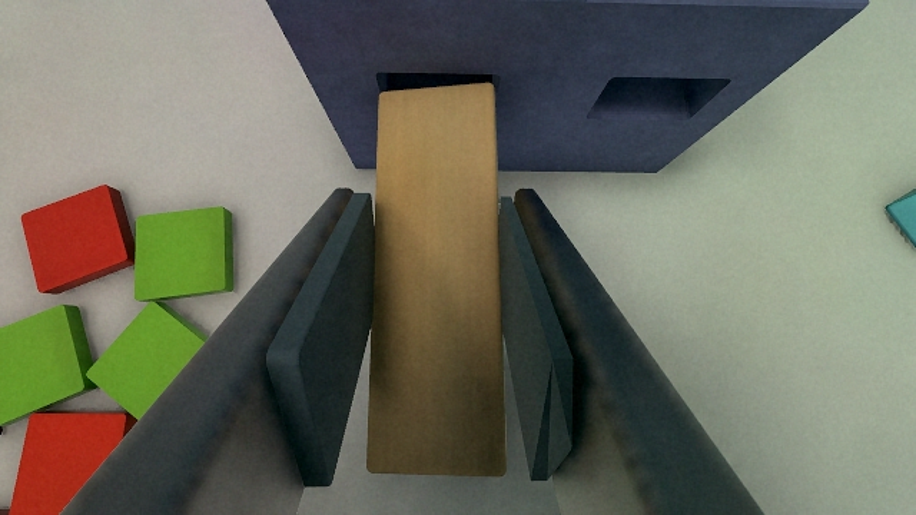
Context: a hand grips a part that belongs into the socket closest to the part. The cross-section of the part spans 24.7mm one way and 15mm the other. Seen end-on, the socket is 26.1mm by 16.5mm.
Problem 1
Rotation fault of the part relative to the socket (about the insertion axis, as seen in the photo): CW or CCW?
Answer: CCW
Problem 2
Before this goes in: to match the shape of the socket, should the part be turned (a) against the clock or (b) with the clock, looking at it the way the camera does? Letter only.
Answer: b
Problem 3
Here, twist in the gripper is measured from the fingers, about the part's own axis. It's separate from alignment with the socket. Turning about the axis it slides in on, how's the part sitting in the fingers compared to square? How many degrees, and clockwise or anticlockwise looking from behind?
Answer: 9 degrees anticlockwise
